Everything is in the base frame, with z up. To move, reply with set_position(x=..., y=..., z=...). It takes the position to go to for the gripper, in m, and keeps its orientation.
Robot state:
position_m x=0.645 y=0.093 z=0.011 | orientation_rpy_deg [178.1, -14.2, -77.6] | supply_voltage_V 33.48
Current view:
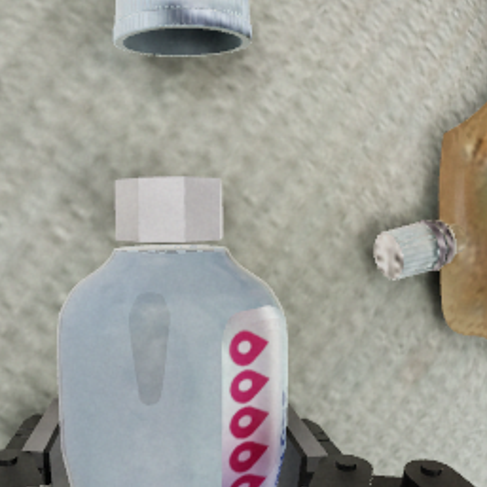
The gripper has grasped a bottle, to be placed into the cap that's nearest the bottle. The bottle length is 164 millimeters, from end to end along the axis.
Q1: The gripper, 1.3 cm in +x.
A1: set_position(x=0.658, y=0.093, z=0.011)
